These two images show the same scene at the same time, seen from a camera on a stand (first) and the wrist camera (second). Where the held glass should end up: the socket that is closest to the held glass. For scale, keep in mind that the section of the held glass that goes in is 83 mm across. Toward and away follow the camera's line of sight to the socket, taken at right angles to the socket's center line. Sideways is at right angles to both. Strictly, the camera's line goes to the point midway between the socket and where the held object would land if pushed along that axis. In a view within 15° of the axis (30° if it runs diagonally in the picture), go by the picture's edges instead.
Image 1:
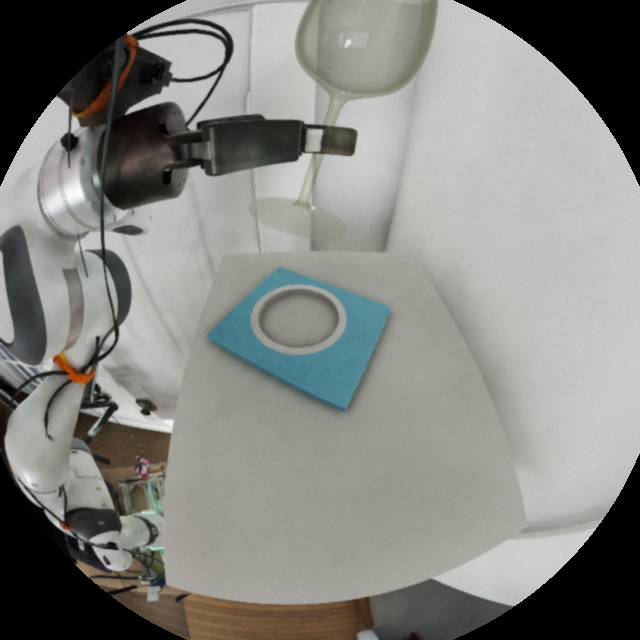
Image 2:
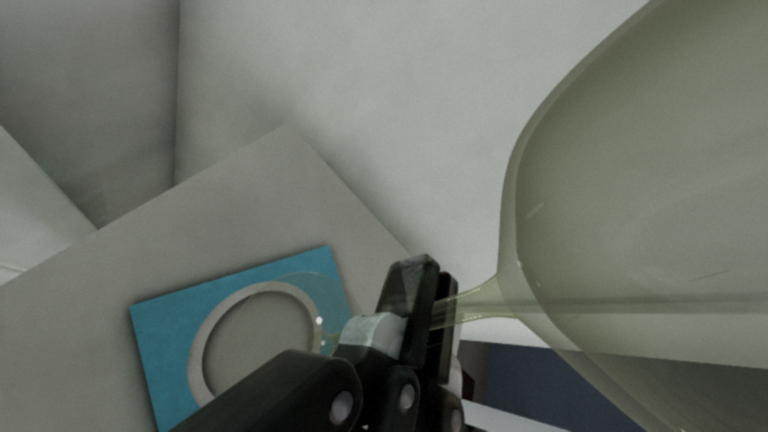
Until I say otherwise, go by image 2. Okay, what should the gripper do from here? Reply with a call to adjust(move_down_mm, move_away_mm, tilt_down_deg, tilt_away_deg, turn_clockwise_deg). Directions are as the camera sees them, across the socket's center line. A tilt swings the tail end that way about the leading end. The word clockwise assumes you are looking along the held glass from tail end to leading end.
adjust(3.4, 11.1, 15, -2, 0)
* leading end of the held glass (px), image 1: (298, 216)
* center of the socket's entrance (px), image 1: (298, 314)
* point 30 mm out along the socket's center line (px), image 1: (298, 293)
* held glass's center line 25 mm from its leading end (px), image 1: (307, 189)
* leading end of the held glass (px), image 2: (310, 350)
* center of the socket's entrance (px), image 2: (266, 343)
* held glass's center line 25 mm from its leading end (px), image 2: (341, 341)
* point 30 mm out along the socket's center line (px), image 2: (278, 347)
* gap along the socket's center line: 104.7 mm
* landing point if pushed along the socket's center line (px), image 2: (255, 335)
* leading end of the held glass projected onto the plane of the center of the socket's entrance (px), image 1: (298, 307)
